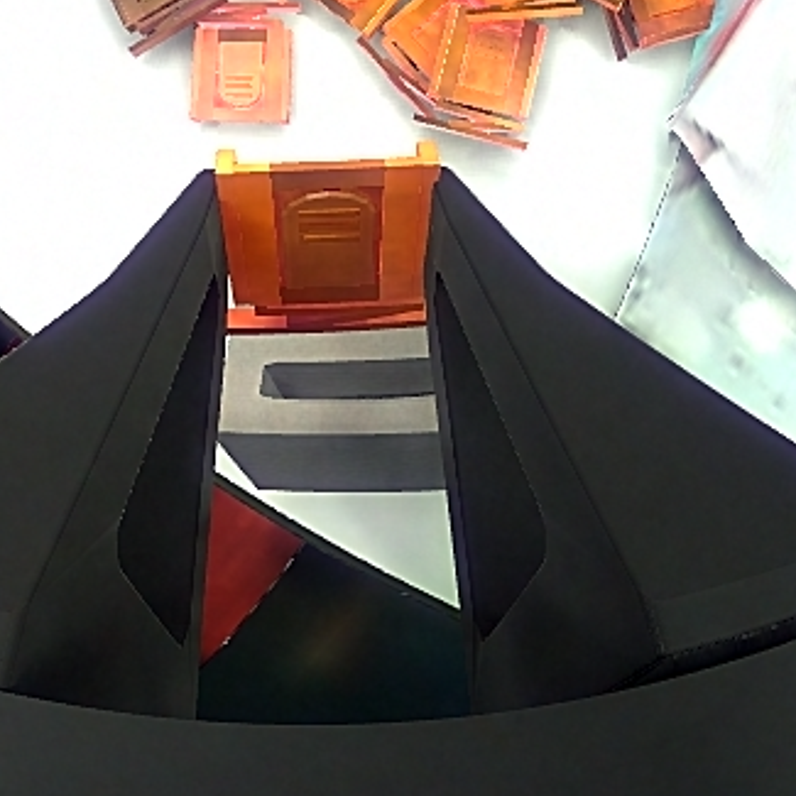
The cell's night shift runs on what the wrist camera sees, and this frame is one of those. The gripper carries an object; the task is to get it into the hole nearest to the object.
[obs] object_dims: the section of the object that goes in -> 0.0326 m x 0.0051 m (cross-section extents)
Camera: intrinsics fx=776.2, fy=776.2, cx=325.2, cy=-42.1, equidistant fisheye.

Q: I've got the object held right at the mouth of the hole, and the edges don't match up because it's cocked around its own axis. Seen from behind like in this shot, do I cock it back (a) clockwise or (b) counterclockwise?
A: a
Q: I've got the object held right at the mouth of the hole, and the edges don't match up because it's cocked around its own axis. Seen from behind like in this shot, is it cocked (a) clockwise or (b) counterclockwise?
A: b
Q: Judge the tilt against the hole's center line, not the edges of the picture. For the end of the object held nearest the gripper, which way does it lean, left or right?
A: right
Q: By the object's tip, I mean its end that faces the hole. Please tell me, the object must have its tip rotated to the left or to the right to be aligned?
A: To the right.
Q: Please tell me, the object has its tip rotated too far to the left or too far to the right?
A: Too far to the left.
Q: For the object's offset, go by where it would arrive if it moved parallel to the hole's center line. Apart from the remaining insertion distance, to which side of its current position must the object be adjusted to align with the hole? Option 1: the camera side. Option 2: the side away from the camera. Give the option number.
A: 2
